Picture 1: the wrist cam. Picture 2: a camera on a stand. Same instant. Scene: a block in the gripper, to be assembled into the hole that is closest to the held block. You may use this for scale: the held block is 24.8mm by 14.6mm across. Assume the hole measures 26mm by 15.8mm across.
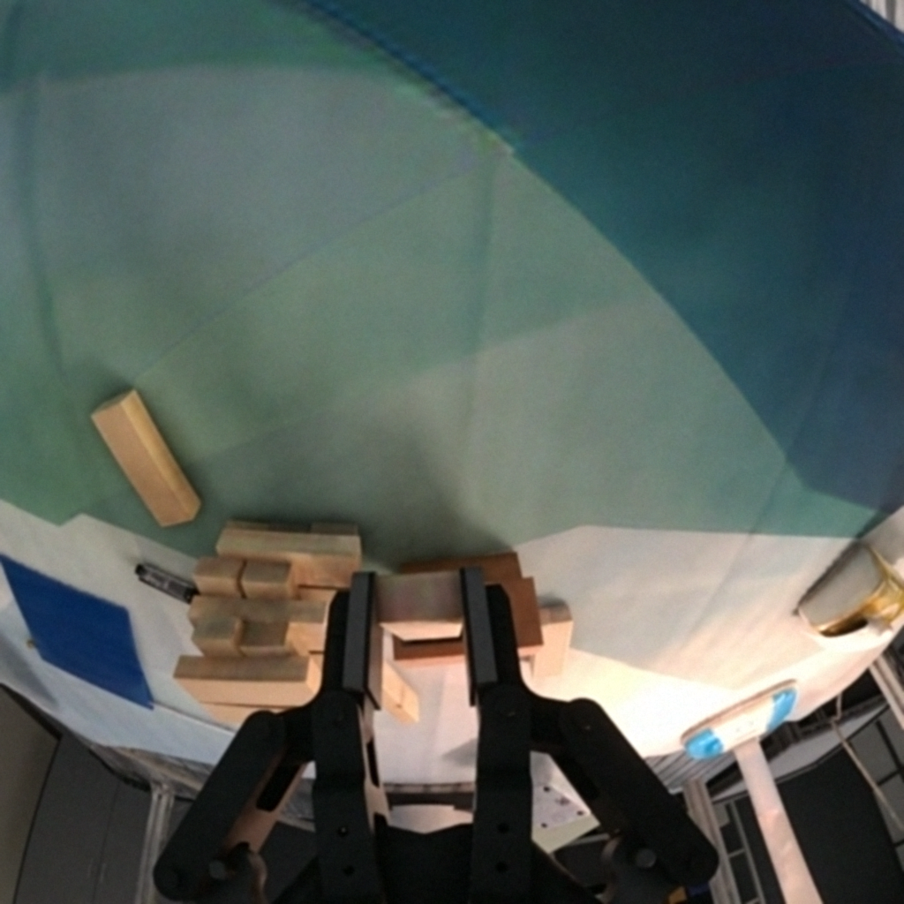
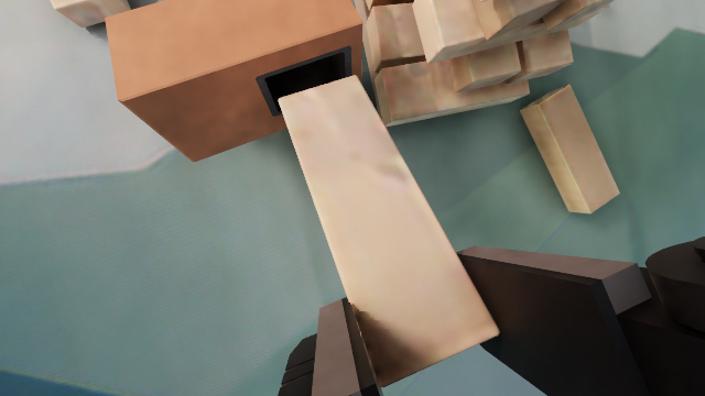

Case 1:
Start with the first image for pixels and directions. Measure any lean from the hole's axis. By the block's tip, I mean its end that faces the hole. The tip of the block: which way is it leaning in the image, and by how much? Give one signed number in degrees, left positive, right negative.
3°

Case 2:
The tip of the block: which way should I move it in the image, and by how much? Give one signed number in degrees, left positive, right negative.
-3°

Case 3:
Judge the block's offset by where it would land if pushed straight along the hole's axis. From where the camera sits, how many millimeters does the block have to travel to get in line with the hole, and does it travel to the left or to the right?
0.7 mm, to the right

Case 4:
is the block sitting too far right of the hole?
no

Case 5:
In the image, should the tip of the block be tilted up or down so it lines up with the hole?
down

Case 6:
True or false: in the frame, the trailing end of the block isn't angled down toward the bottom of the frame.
False

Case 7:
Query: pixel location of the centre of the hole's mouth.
(433, 625)

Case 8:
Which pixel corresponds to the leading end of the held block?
(429, 622)

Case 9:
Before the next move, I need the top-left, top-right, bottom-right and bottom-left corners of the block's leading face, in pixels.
(400, 607), (456, 604), (459, 636), (402, 640)

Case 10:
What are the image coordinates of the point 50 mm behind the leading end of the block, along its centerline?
(423, 608)

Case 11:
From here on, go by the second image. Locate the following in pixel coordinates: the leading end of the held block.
(320, 103)

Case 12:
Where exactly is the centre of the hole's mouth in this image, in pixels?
(309, 83)

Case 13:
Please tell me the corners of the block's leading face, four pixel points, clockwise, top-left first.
(276, 97), (356, 73), (357, 108), (289, 130)

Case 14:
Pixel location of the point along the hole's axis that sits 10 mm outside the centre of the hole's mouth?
(319, 106)

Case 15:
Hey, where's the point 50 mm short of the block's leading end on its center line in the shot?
(384, 245)

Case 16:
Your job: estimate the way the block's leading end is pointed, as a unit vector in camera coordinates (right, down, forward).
[-0.36, -0.84, 0.42]

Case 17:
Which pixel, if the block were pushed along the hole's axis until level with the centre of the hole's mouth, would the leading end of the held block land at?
(311, 82)

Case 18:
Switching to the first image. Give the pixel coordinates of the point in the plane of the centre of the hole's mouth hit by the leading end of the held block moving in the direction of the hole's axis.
(431, 625)
